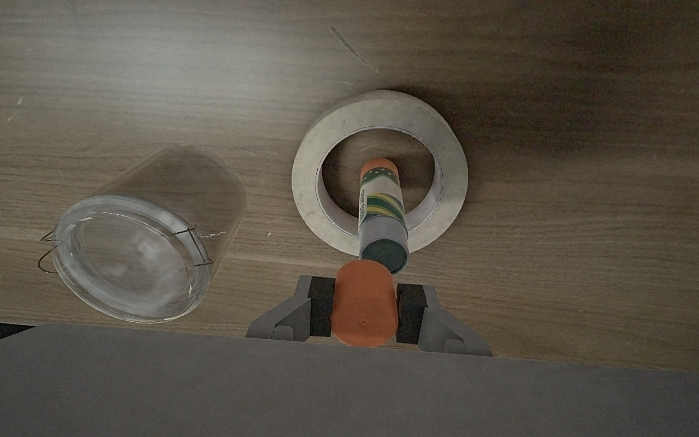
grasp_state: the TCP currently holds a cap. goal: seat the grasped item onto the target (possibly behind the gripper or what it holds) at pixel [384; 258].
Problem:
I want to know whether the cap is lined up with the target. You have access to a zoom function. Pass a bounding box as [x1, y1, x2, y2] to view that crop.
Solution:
[270, 220, 440, 390]
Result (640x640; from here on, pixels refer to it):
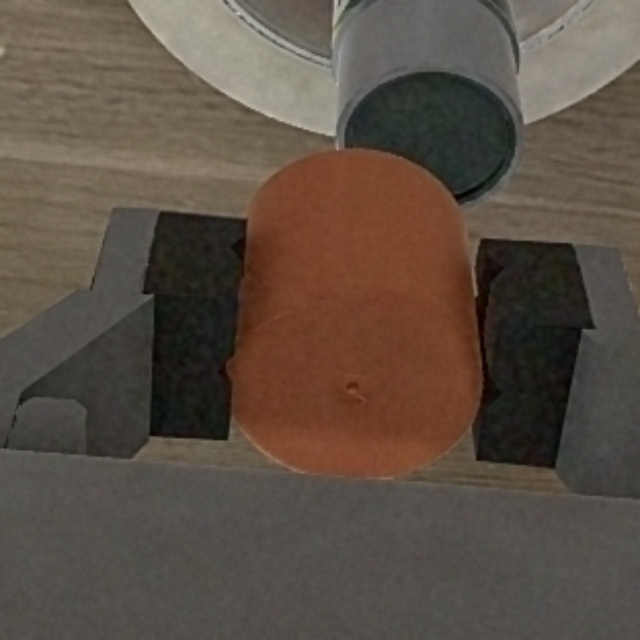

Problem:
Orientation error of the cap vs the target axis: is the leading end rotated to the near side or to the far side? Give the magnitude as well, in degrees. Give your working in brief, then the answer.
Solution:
If it were straight, the cap would be seen about 41° from end-on
It's seen about 37° from end-on
Its tail end leans 41 - 37 = 4° to the near side, so its leading end points to the far side
So: 4 degrees to the far side

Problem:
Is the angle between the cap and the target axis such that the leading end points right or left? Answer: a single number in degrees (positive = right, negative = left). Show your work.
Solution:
Leading end at (353, 243)
20 mm back along its center line: (352, 363)
If it were straight, that would be at (350, 372)
The difference has a component of 2.4 px right
At about 9.62 px/mm, that's 2.4 / 9.62 = 0.2 mm
Its tail end leans asin(0.2 / 20) = 1° that way, so its leading end points left
So: -1

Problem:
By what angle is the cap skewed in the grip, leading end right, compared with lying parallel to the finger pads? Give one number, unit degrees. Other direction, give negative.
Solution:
0

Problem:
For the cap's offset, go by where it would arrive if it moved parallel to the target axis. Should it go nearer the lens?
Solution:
No

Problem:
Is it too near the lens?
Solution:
Yes

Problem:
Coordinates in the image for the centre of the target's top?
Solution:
(430, 143)

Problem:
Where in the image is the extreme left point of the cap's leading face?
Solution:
(239, 245)

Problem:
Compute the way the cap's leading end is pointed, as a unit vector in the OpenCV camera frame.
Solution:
[0.04, -0.46, 0.89]

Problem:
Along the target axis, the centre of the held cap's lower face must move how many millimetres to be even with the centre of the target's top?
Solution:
20.0 mm

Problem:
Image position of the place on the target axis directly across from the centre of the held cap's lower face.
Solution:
(436, 247)

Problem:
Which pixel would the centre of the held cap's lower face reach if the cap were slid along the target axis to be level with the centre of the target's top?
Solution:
(355, 139)

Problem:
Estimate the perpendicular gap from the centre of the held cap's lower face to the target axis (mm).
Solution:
9.6

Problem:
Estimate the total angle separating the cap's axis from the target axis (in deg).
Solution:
4
